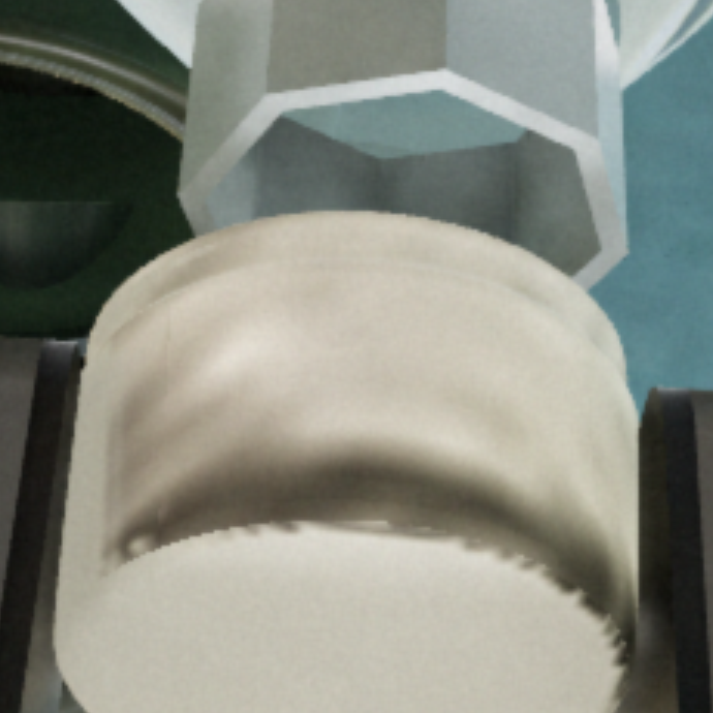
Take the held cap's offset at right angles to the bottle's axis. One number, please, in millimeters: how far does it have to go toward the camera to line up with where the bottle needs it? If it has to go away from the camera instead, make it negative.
+4.0 mm
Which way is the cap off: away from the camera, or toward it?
away
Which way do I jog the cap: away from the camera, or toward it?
toward
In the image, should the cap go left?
No
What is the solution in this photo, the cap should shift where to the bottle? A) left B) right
B
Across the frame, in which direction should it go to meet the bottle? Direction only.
right
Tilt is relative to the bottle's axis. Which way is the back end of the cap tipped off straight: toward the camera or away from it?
The back end is tipped away from the camera.
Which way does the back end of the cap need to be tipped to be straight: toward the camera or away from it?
The back end needs to be tipped toward the camera.
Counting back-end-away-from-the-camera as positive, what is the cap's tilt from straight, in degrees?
3 degrees
